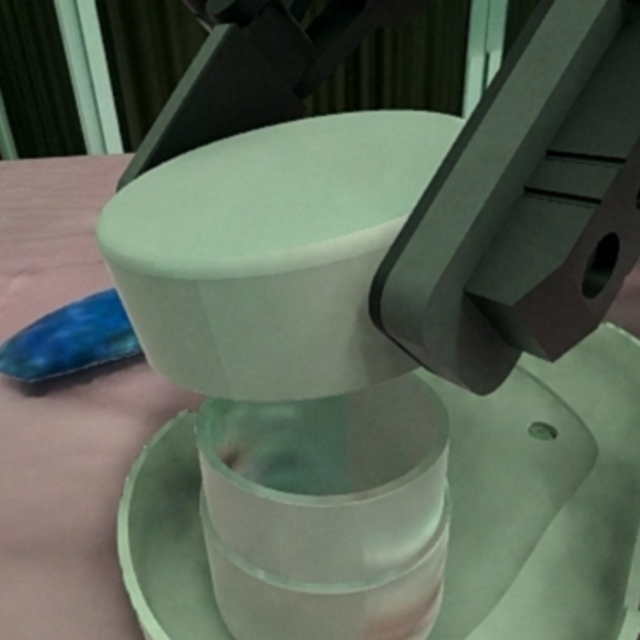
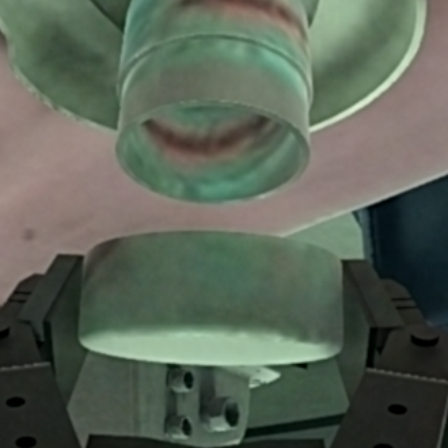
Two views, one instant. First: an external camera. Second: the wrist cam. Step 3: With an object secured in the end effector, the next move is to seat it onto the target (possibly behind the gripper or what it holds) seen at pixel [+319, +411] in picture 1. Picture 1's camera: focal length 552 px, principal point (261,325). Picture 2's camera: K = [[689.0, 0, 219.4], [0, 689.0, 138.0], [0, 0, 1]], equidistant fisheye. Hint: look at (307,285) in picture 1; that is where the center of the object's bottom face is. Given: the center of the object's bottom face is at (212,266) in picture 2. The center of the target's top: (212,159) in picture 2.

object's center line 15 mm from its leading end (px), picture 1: (290,195)
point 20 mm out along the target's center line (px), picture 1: (315,313)
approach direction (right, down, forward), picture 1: [0.08, 0.88, 0.46]
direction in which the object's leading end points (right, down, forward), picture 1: [0.21, 0.82, 0.53]
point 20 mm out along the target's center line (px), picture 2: (210,237)
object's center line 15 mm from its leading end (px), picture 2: (210,334)
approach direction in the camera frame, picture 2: [0.02, -0.84, 0.55]
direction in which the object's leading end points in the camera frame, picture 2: [0.03, -0.91, 0.41]
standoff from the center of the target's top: 25.9 mm
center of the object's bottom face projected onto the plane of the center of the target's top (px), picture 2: (215,163)
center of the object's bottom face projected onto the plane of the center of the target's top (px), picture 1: (313,417)

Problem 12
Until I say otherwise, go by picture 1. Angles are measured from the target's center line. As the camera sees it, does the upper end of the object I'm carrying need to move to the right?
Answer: Yes

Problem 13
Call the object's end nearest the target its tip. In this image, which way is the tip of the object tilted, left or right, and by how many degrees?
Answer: Right, 7 degrees

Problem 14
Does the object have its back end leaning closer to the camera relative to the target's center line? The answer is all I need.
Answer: yes

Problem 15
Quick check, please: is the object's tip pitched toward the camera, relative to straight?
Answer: No

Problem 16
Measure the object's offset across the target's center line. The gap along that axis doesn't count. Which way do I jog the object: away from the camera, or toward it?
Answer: away
